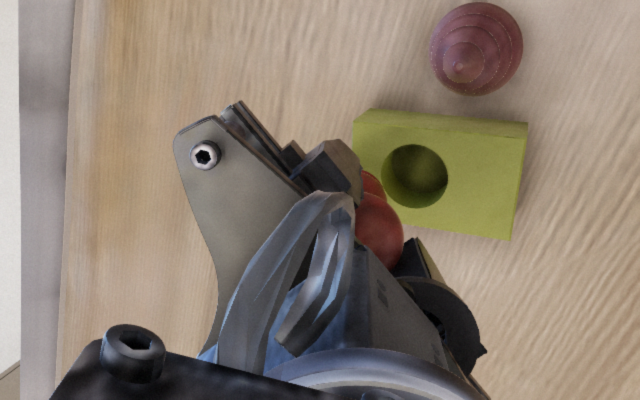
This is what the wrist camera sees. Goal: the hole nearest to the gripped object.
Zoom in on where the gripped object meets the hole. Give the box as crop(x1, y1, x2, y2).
crop(210, 80, 510, 380)
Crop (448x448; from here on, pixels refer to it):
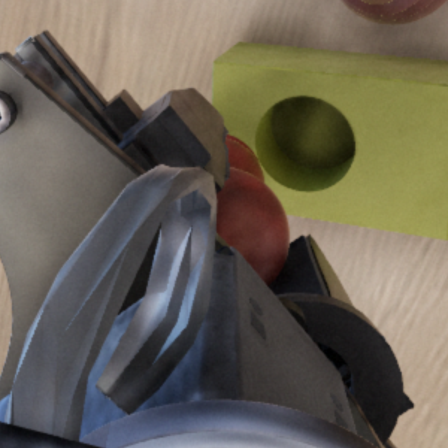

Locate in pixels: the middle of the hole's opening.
(304, 145)

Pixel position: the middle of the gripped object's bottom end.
(213, 179)

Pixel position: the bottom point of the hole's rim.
(300, 191)

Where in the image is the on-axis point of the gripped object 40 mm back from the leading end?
(216, 227)

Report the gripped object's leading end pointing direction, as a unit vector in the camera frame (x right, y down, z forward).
[0.04, -0.25, 0.97]

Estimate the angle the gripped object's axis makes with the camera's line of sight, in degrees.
15 deg

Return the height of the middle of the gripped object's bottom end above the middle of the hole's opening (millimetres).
17.1 mm

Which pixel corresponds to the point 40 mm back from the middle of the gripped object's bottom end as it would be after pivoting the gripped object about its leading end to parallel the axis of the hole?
(156, 245)

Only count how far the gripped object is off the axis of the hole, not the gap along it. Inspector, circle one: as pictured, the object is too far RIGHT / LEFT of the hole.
Left

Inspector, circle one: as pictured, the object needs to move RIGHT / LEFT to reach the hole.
Right

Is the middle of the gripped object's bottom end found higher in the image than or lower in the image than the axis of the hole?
Lower

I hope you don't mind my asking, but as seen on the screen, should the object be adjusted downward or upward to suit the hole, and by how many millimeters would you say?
Upward, 5.9 mm

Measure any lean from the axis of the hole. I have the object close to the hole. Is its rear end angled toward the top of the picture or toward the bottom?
Top

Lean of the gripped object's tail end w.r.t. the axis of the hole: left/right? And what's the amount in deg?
Right, 18 deg
